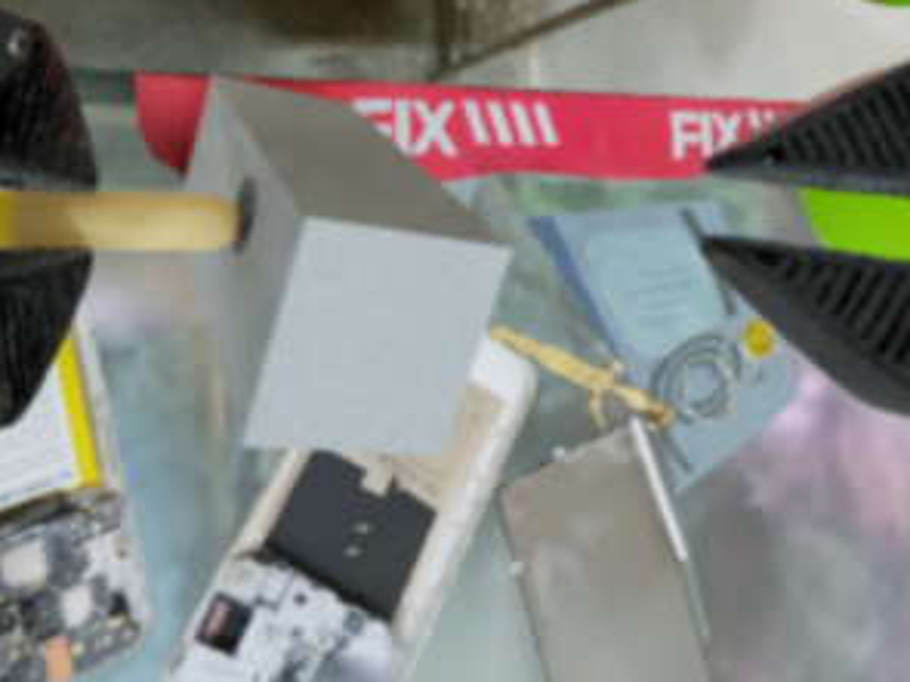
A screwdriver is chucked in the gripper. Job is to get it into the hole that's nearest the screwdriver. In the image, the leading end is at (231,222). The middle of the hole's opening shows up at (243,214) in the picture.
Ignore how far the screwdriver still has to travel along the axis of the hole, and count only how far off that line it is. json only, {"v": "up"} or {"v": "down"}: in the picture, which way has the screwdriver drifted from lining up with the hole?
{"v": "down"}

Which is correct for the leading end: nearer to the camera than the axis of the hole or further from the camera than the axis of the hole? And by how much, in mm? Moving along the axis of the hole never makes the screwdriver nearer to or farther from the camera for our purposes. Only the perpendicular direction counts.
Unclear from this view: somewhere between 12.0 mm nearer and 0.0 mm. I'd look again from closer, or from another side.

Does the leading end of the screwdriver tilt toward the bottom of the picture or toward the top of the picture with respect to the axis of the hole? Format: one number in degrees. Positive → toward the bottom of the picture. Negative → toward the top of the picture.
-7

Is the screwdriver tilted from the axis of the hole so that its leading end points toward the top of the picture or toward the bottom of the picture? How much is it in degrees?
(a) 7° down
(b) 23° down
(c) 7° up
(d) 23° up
c

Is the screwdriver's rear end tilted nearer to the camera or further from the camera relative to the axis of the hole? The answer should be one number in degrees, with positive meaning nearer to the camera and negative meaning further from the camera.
+3
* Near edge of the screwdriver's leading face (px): (239,223)
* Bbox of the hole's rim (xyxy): [233, 181, 254, 248]
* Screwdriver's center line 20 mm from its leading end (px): (148,221)
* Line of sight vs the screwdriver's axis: 72°
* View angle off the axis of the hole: 75°
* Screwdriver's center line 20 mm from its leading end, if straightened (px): (148,210)
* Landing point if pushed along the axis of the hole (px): (244,224)
